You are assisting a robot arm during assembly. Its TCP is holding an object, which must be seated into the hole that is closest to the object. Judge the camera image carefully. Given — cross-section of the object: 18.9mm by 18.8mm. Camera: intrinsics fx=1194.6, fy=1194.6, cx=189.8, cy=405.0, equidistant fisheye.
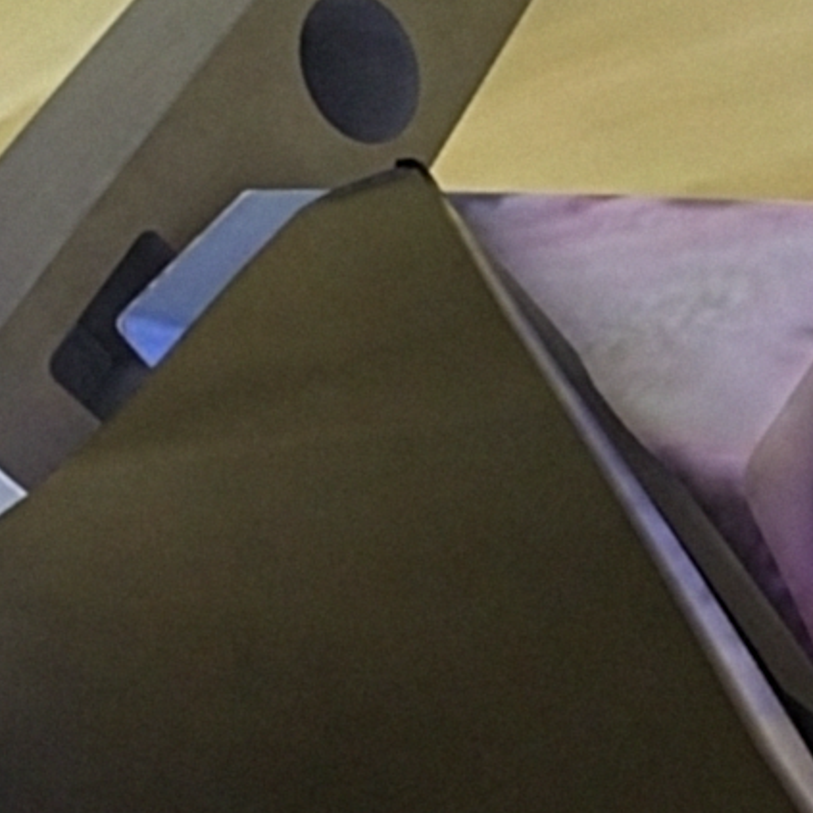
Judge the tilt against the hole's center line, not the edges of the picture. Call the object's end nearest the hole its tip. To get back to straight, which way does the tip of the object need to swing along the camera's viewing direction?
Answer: Toward the camera

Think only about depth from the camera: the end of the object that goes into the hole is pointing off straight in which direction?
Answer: Away from the camera

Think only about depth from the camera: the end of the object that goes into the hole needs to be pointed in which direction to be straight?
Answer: Toward the camera

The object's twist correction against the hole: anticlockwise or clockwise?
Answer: The twist correction is anticlockwise.

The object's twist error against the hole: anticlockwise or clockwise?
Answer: The twist error is clockwise.

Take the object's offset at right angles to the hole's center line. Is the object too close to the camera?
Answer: No.

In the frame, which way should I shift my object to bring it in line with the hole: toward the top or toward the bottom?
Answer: bottom

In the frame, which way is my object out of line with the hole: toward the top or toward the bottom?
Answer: top

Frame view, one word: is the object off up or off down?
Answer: up

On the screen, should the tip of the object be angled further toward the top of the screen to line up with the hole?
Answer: No

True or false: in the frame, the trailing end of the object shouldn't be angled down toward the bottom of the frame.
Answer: True

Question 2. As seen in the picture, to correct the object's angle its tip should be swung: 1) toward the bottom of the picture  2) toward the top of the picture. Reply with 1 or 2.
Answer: 1

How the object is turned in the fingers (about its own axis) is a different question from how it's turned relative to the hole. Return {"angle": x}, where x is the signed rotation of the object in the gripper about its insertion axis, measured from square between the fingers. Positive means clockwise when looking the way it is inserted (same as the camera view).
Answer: {"angle": 5.6}

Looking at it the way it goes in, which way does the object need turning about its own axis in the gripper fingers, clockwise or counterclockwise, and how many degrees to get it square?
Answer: 5.6° counterclockwise
